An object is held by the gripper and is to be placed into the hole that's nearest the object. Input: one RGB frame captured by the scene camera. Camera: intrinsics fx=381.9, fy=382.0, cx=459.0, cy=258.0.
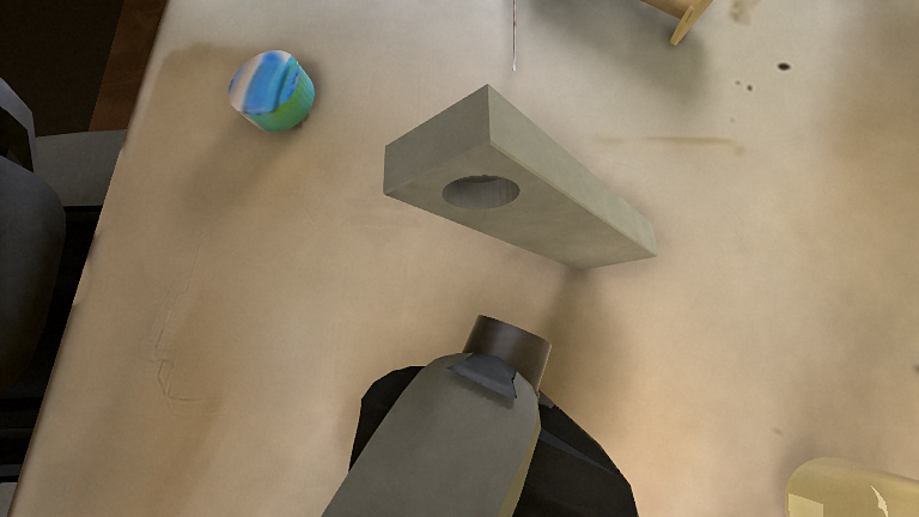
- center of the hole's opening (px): (480,193)
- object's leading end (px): (514,330)
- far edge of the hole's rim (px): (482,209)
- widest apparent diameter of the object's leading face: 80 px
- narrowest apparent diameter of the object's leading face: 8 px
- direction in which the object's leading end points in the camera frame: [0.38, -0.90, 0.21]
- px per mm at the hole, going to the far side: 2.1
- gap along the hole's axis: 27.6 mm
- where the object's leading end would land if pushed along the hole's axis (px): (506,196)
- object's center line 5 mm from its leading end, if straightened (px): (515,357)
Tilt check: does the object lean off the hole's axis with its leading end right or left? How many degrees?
23 degrees right
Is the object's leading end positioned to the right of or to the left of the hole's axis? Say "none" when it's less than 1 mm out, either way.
right
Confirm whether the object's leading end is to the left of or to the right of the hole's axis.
right
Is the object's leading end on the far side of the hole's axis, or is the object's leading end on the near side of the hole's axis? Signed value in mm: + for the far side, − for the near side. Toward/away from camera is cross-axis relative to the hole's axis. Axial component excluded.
1.9
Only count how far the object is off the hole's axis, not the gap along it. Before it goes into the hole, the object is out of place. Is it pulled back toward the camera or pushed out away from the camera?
Pushed out
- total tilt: 23 degrees
